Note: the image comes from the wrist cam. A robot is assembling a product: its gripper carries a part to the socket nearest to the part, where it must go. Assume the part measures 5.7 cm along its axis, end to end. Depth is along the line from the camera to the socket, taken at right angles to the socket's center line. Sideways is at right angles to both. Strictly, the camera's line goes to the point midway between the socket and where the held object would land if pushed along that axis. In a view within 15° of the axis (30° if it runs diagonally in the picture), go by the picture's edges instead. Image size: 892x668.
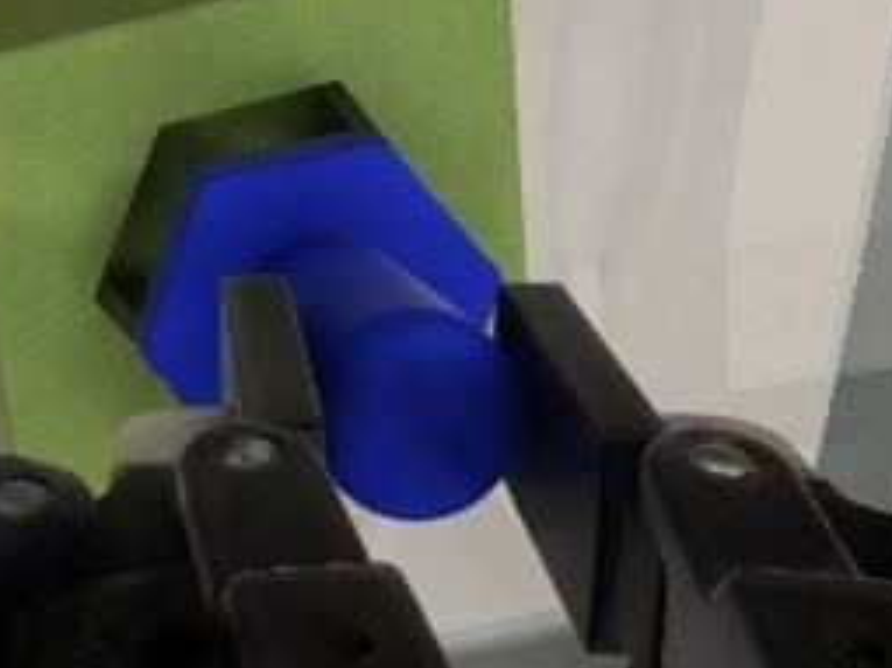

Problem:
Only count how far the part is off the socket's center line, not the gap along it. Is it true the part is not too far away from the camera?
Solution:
No
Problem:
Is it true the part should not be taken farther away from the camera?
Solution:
Yes
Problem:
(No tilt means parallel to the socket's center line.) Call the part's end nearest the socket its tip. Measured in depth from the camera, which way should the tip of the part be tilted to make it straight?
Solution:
Toward the camera
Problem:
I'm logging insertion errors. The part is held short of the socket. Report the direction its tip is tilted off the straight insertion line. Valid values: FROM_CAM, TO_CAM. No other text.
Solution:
FROM_CAM
